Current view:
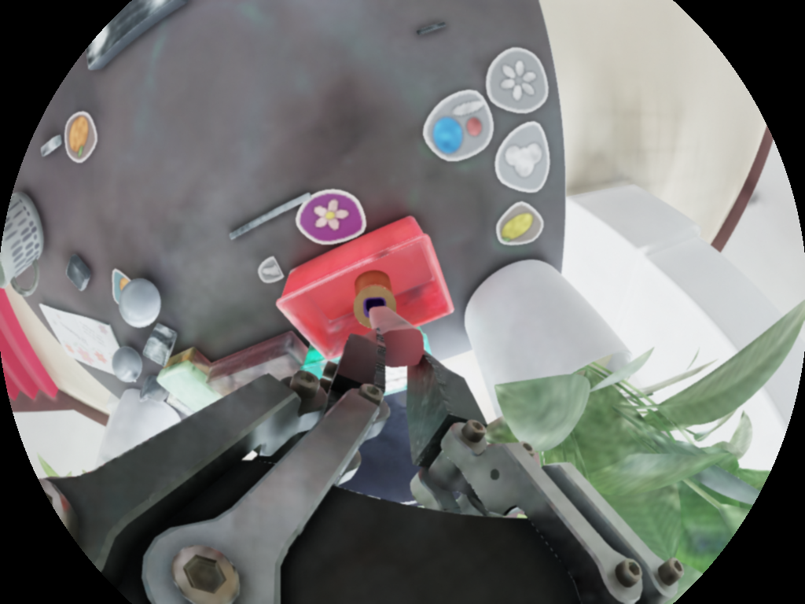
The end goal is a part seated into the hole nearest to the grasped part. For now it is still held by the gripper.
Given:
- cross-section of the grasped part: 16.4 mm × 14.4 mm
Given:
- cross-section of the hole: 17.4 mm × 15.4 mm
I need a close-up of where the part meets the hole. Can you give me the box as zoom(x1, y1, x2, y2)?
zoom(340, 260, 440, 360)
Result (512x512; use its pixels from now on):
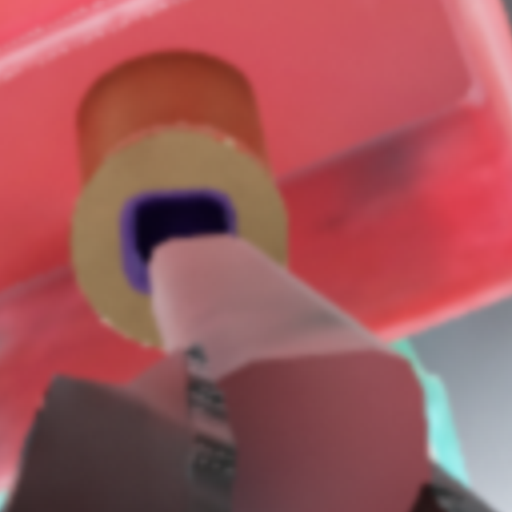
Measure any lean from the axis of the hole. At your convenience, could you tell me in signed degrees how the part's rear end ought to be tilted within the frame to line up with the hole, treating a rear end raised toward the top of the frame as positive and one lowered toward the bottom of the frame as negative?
-3.2°
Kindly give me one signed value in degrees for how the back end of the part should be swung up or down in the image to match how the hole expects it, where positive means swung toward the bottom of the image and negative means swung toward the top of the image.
+3.2°
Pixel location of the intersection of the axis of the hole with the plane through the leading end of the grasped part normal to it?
(177, 258)
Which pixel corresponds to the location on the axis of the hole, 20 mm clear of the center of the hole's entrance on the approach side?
(177, 258)
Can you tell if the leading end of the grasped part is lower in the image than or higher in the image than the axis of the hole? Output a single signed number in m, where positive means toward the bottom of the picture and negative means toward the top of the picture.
0.004
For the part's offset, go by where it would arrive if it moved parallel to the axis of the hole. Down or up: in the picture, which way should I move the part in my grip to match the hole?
up
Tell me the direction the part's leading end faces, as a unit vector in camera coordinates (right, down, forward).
[-0.15, -0.05, 0.99]
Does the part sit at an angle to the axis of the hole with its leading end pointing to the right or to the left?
left
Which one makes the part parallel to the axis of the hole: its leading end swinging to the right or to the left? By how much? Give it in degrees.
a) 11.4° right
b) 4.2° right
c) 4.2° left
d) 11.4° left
b
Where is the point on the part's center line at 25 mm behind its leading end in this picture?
(215, 300)
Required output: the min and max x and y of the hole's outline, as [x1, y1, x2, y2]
[127, 195, 230, 287]
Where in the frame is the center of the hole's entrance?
(179, 241)
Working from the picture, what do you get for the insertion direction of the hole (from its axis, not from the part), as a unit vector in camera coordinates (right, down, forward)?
[-0.08, -0.11, 0.99]
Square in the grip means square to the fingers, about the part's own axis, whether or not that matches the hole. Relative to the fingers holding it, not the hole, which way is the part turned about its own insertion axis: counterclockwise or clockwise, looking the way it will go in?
Counterclockwise
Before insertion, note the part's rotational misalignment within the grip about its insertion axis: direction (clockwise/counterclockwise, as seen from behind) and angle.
Counterclockwise, 28.1°
